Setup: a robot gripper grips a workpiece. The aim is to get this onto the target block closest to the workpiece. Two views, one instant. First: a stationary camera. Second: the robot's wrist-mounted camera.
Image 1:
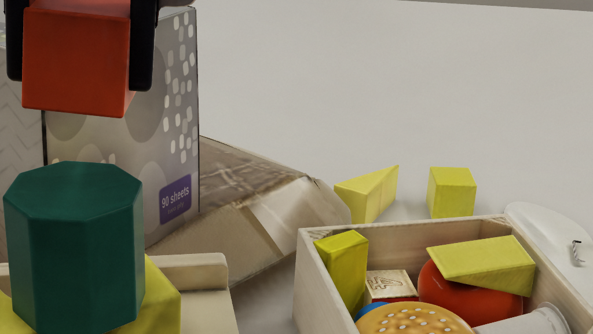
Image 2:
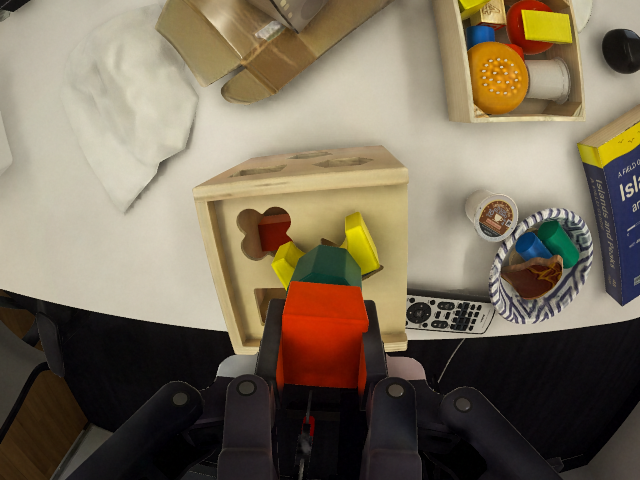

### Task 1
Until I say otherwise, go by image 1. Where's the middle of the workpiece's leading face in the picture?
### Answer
[81, 100]
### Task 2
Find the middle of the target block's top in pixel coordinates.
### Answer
[73, 187]
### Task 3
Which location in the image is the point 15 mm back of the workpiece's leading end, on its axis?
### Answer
[84, 50]
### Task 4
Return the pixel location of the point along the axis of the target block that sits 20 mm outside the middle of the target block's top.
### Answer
[71, 124]
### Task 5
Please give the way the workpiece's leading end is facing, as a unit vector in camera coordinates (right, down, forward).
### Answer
[-0.12, 0.94, 0.33]
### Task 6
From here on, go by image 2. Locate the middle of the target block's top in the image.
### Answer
[322, 309]
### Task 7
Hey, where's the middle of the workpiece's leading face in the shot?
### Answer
[322, 315]
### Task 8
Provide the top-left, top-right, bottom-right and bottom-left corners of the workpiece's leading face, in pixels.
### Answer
[290, 279], [361, 285], [351, 346], [287, 342]
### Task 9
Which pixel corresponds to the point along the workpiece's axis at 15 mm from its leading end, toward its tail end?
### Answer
[322, 334]
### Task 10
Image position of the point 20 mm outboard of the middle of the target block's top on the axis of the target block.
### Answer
[318, 333]
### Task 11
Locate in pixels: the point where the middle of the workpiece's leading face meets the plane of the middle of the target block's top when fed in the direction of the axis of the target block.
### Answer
[326, 288]
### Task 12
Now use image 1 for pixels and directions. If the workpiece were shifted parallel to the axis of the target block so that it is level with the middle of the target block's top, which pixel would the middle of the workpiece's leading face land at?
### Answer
[84, 169]
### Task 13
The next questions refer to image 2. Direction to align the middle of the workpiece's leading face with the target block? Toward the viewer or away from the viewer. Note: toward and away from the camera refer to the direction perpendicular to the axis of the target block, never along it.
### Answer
Away
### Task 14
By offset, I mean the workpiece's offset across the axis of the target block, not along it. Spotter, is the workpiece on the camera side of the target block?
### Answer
Yes
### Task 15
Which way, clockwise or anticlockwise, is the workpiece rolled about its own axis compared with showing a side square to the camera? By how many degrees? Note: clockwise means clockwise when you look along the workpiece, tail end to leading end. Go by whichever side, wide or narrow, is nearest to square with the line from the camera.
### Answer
4° clockwise
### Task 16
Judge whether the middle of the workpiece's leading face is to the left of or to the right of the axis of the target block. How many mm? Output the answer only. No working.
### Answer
0.6 mm right
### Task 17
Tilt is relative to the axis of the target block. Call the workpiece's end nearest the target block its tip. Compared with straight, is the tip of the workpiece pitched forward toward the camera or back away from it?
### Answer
The tip is pitched back away from the camera.
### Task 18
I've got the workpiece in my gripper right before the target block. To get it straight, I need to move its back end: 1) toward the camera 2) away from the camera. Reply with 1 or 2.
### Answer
2
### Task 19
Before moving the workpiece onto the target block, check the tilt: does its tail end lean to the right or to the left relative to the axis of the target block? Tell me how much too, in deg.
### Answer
3° right
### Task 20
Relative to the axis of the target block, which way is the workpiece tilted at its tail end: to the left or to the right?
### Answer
Right
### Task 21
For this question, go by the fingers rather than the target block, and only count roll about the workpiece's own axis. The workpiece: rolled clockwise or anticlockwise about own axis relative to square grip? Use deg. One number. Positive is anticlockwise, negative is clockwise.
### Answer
-4
